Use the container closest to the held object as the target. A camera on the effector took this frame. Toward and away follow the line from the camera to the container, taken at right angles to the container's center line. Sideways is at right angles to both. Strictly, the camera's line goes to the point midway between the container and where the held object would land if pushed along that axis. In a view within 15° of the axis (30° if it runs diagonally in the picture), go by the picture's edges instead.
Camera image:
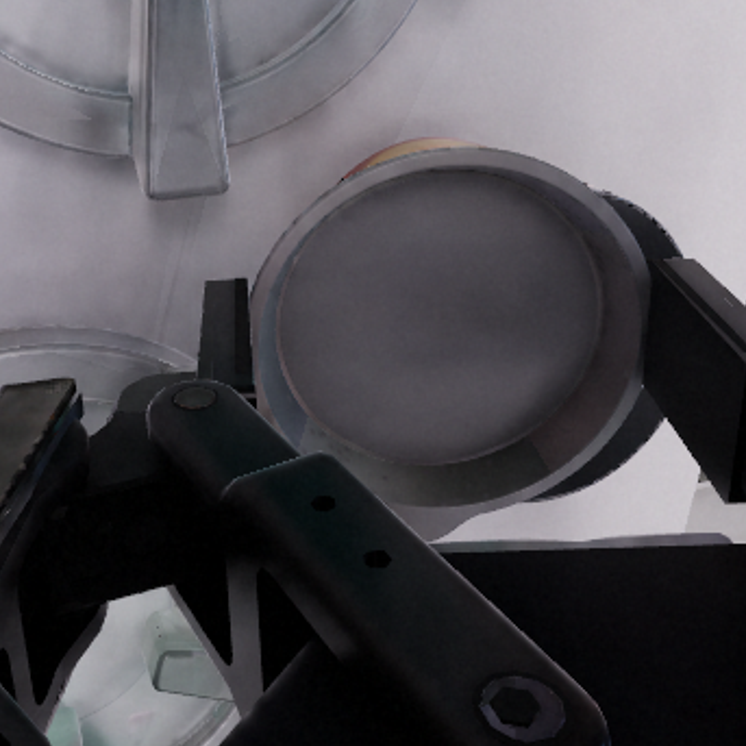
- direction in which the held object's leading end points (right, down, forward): [-0.01, -0.35, 0.94]
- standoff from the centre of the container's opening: 10.2 mm
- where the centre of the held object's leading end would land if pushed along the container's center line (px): (411, 303)
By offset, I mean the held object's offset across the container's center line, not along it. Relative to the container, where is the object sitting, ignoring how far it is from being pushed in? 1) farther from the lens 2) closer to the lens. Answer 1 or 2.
2
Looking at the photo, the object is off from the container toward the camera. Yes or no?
Yes
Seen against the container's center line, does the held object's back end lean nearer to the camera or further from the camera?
nearer
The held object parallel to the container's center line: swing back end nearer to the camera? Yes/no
no
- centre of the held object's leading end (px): (437, 322)
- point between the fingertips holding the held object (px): (437, 304)
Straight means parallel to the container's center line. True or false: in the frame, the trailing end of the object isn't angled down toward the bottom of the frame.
False
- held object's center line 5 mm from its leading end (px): (443, 335)
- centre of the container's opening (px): (554, 351)
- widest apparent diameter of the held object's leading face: 343 px
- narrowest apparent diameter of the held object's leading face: 301 px
